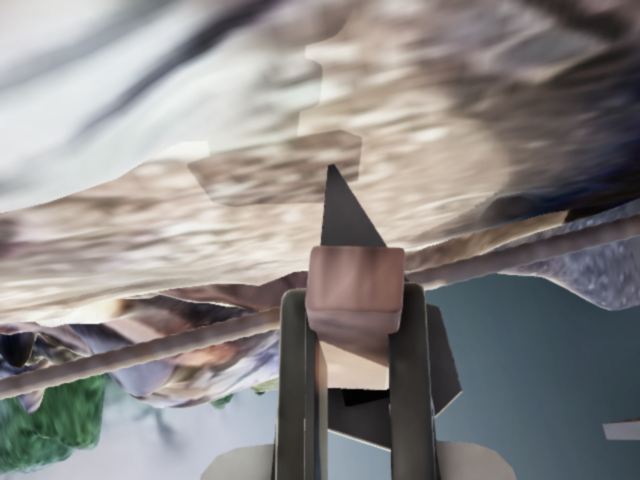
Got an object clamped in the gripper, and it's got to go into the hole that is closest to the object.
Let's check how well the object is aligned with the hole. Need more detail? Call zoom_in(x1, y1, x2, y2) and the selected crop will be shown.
zoom_in(280, 200, 560, 480)
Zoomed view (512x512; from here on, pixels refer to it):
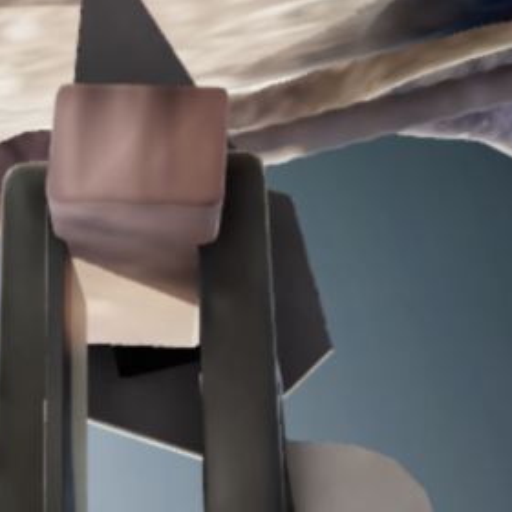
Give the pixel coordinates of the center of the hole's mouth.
(179, 301)
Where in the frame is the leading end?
(138, 304)
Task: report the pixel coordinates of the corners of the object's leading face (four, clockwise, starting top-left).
(79, 260), (202, 266), (199, 350), (74, 344)
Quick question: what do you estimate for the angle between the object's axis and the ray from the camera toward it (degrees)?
14°
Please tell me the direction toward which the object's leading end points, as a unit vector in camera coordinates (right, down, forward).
[0.06, 0.41, 0.91]
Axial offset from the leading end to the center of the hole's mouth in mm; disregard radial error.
Can't tell exactly from nearly end-on: roughly 0 to 18 mm. A look from the side would settle it.
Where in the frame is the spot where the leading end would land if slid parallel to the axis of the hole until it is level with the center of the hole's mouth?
(139, 307)
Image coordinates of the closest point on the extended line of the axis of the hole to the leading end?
(179, 299)
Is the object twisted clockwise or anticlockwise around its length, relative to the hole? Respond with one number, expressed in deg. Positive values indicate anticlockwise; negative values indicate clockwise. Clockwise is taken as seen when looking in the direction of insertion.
-15
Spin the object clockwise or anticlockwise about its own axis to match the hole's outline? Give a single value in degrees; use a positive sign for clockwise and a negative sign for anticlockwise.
-15
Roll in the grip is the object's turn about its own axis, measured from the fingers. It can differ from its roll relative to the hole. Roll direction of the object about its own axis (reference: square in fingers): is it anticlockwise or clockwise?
clockwise
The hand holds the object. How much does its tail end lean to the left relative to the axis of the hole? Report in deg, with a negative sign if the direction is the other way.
0
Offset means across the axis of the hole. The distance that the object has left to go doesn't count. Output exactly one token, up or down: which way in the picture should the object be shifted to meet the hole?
up
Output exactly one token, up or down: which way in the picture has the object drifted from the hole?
down
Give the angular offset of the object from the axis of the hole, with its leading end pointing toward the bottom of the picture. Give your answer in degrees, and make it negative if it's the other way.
+8
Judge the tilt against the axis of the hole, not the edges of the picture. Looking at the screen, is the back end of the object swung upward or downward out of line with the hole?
upward
